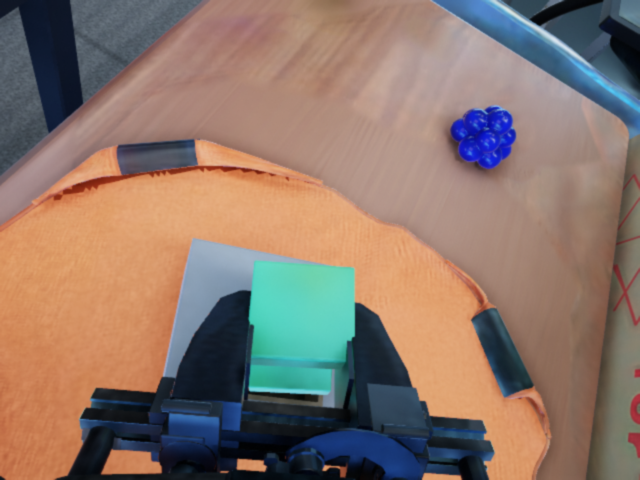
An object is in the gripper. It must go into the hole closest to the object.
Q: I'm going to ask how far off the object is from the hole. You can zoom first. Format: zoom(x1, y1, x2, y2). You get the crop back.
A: zoom(210, 190, 470, 450)
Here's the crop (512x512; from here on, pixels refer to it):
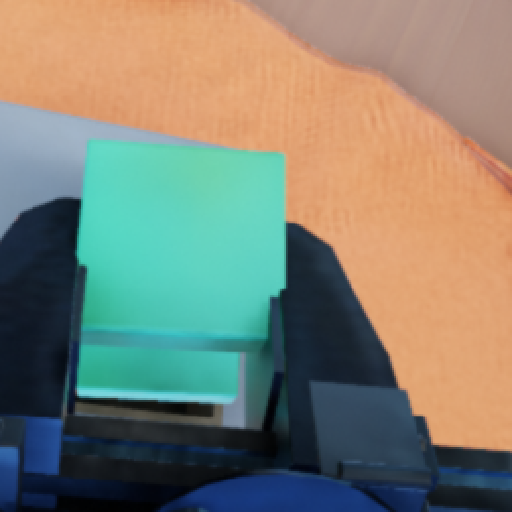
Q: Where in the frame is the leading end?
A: (159, 326)
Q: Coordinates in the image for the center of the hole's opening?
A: (147, 336)
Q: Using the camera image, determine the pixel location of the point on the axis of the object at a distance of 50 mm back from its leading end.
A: (177, 254)
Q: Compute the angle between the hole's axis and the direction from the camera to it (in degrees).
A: 19°
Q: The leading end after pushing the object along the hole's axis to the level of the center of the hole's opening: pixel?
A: (147, 335)
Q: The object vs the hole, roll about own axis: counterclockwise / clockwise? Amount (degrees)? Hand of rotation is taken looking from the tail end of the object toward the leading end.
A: Counterclockwise, 2°
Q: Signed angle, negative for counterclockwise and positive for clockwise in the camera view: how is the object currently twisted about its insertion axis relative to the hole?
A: -2°
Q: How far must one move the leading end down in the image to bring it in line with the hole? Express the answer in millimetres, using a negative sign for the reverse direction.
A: 0.2
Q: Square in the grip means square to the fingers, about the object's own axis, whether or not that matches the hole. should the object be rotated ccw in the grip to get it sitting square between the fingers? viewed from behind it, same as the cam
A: no
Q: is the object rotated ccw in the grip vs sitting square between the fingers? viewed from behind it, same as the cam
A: yes
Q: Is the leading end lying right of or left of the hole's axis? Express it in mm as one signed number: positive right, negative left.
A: -0.1
